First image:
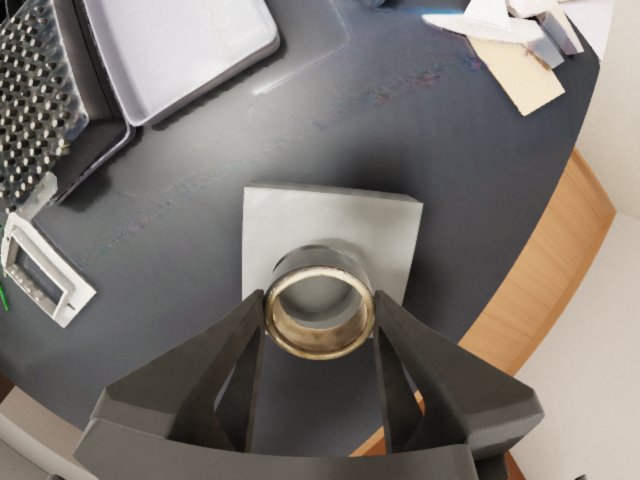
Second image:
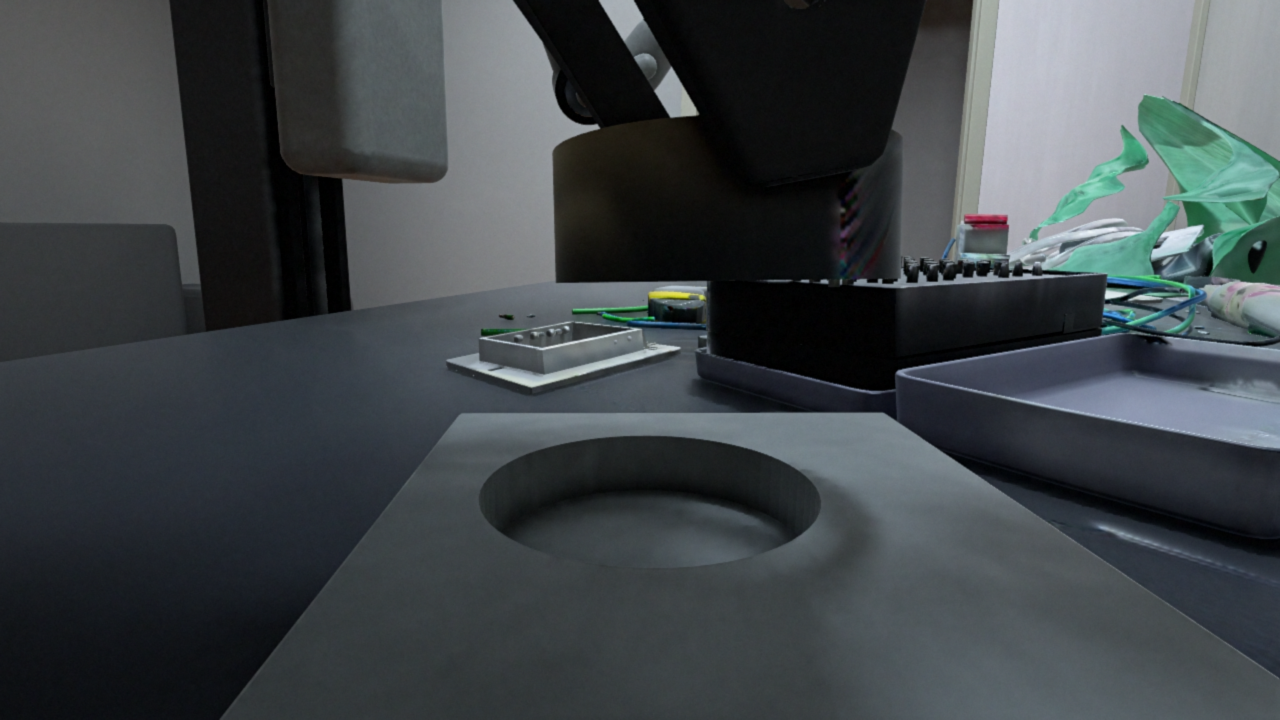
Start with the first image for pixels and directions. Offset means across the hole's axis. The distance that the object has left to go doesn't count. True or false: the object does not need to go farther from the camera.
False
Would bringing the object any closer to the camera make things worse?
Yes
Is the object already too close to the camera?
Yes
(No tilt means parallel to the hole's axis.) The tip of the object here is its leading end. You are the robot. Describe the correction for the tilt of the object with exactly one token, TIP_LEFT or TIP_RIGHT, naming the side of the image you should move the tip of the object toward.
TIP_LEFT
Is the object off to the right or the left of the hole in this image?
The right
